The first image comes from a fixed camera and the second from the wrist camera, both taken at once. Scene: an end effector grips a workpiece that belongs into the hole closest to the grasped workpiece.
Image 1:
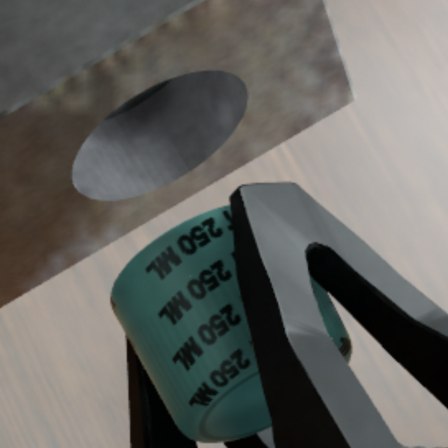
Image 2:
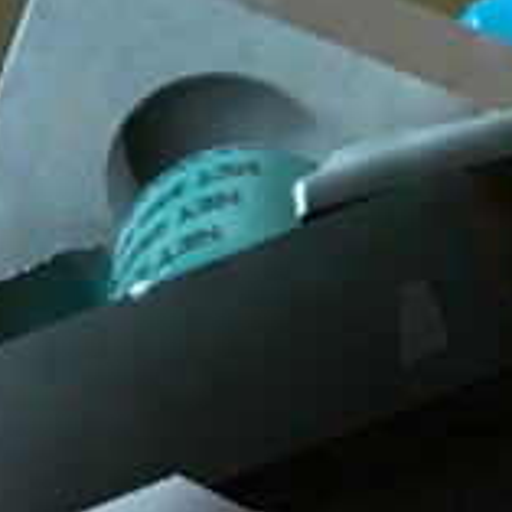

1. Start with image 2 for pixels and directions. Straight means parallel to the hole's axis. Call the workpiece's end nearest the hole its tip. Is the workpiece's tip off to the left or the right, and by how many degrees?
The left, 3°

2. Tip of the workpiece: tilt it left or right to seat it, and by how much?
Right by 3°

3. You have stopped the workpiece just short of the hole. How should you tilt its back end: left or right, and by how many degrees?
Left, 3°

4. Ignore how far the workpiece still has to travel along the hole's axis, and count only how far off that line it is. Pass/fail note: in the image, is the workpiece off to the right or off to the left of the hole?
Off to the right
